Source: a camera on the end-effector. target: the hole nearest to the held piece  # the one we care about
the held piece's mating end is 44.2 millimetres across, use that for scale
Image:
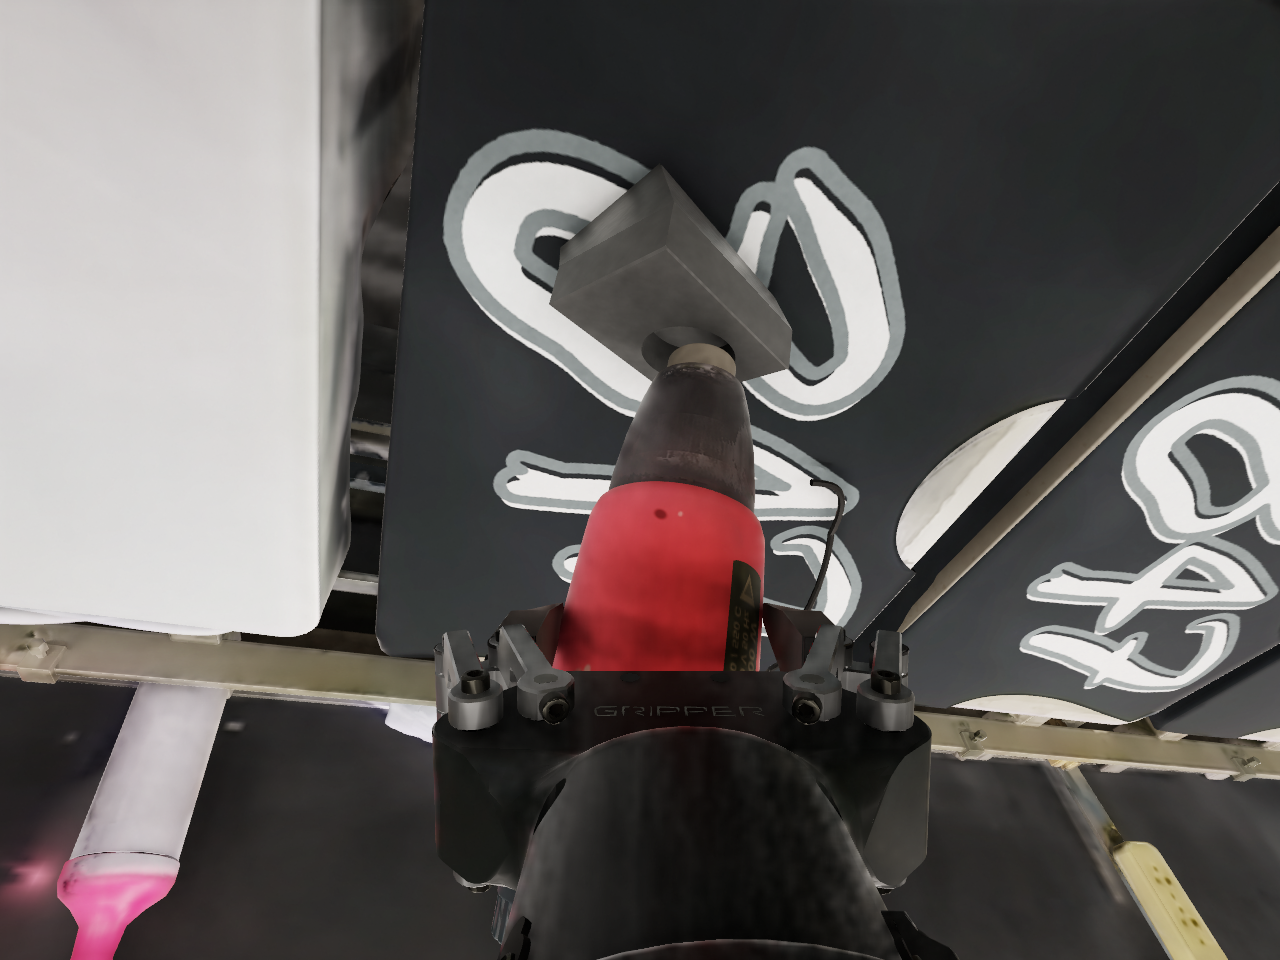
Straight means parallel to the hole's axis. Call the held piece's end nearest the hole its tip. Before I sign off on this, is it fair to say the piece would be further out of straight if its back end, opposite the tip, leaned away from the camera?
No

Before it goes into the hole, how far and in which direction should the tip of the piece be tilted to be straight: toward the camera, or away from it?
7° toward the camera

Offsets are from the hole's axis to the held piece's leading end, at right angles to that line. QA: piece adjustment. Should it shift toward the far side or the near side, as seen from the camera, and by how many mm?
Far side, 9.1 mm

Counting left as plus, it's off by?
-7.4 mm

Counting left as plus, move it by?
7.4 mm
